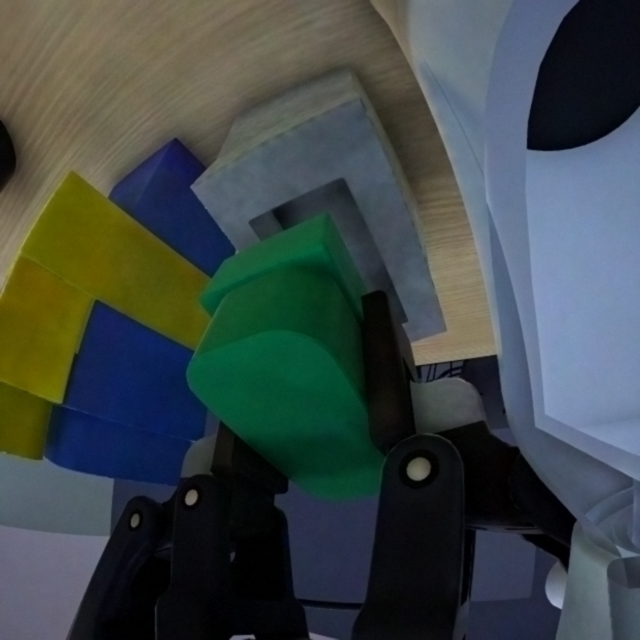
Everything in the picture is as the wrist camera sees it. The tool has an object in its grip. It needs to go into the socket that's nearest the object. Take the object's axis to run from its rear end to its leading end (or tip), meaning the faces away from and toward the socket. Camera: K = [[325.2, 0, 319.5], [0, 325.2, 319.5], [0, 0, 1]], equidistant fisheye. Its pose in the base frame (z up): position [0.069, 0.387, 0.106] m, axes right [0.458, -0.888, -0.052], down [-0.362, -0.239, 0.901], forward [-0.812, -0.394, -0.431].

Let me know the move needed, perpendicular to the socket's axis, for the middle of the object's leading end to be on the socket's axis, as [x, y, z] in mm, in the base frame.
[1.9, -3.5, -0.2]
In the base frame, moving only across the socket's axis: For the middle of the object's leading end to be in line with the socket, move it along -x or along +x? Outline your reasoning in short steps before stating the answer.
Move right ≈ 4.0 mm, along [0.50, -0.87, -0.05]
Move to the far side ≈ 0.1 mm, along [-0.81, -0.48, 0.34]
x: 4.0 × 0.5 + 0.1 × -0.81 = 1.9 mm
So: +x
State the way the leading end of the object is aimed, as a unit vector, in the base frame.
[-0.40, -0.23, -0.89]
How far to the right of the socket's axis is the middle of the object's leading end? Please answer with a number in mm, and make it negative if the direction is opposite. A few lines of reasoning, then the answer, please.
Leading end at (326, 328), socket at (338, 276)
Gap along the axis ≈ 25.2 mm
Pushed straight in, it lands at (326, 276)
Its miss has a component of 11.7 px left
Scale that way ≈ 2.88 px/mm
Offset = 11.7 / 2.88 = 4.1 mm
So: -4.1
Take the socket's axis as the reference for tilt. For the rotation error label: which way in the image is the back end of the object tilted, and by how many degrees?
Left, 3°
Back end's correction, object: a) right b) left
a
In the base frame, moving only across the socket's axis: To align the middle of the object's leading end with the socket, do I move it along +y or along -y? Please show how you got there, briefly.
Move right ≈ 4.0 mm, along [0.50, -0.87, -0.05]
Move to the far side ≈ 0.1 mm, along [-0.81, -0.48, 0.34]
y: 4.0 × -0.87 + 0.1 × -0.48 = -3.5 mm
So: -y
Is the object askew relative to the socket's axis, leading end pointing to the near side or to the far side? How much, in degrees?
7 degrees to the far side
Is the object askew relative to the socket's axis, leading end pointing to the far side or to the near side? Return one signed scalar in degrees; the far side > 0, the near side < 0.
7
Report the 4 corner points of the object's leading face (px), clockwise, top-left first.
(222, 261), (328, 210), (408, 381), (325, 404)
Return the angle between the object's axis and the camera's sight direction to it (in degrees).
39
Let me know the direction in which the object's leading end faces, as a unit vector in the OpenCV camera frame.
[0.07, -0.60, 0.80]
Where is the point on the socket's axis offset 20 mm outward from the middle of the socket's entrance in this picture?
(340, 316)
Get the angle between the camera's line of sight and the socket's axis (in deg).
37
